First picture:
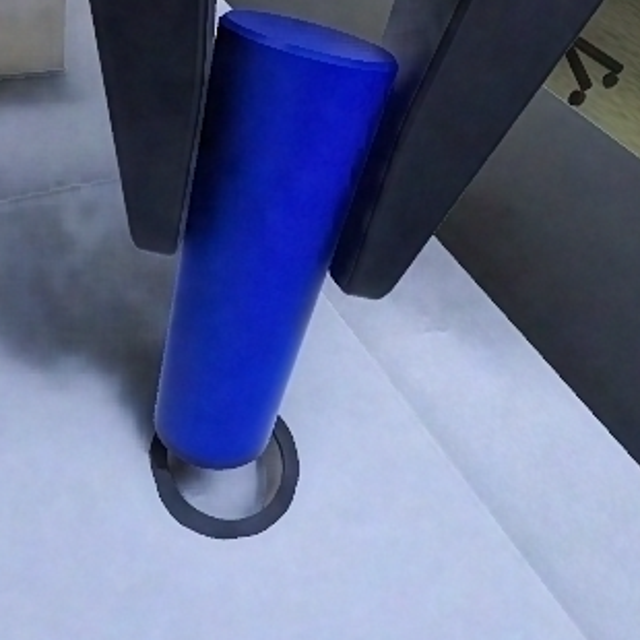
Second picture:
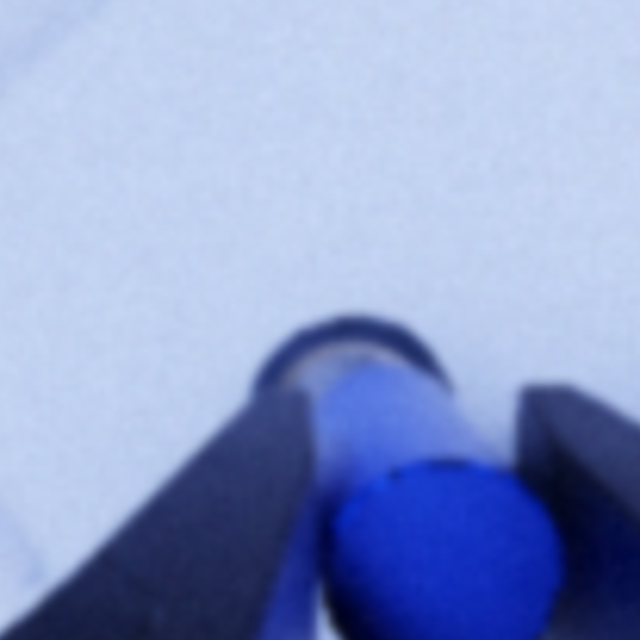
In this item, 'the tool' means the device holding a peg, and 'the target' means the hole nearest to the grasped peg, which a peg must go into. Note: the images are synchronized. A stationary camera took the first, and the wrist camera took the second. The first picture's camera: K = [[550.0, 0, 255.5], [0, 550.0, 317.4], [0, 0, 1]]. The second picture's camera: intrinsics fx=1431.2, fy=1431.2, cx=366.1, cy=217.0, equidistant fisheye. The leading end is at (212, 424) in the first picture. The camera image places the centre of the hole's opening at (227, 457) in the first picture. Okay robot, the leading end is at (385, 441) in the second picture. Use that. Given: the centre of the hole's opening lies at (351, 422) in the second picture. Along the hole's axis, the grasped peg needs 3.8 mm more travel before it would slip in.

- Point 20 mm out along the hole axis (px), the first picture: (272, 396)
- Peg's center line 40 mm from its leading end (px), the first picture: (284, 145)
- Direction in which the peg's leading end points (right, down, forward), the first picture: [-0.22, 0.79, 0.58]
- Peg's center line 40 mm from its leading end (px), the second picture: (426, 540)
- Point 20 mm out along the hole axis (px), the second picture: (339, 390)
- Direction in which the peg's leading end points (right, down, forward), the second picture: [-0.06, -0.02, 1.00]
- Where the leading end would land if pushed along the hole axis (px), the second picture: (386, 446)
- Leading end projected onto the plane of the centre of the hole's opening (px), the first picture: (206, 435)
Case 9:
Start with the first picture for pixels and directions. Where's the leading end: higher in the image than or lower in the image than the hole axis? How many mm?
Higher, 3 mm
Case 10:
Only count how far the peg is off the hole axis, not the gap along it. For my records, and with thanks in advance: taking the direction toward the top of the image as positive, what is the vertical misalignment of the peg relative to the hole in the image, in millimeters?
+3 mm
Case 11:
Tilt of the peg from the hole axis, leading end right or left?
Right
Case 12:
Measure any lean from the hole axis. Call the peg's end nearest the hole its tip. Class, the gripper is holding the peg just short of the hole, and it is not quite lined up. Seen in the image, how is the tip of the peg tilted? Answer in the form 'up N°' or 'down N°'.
down 18°
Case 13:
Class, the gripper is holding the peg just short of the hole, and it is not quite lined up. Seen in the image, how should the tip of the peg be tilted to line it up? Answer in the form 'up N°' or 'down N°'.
up 18°
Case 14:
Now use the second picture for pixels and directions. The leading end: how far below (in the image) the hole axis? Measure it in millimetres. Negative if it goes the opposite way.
3
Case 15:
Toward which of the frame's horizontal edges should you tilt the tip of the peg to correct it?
Toward the bottom edge
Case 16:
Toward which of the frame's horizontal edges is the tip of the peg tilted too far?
Toward the top edge
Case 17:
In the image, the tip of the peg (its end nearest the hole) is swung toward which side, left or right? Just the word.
left
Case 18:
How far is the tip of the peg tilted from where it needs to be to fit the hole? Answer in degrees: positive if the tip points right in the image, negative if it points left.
-6°
